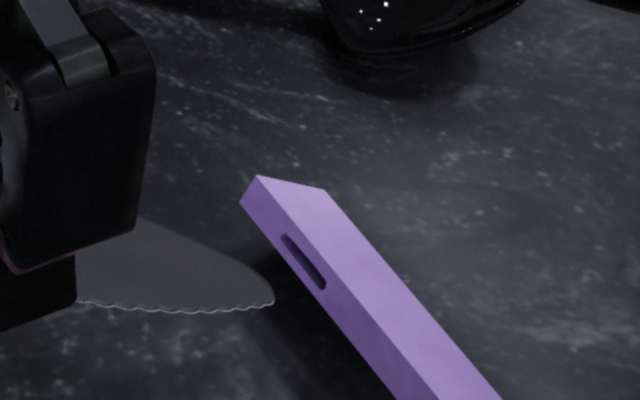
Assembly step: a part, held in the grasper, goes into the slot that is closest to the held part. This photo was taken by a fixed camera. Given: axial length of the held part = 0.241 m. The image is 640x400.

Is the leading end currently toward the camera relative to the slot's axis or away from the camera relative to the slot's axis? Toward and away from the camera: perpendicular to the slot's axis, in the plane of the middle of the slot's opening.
away
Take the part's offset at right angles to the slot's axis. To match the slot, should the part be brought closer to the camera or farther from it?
Closer
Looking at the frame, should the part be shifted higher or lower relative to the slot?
Higher
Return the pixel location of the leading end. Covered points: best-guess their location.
[269, 284]
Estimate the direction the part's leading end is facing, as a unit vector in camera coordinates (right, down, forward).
[0.68, 0.14, 0.72]
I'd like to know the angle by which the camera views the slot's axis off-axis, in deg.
44
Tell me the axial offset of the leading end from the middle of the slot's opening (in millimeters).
9
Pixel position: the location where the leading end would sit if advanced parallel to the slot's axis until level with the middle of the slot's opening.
[291, 288]
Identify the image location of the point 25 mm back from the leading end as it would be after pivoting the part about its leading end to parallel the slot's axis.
[206, 274]
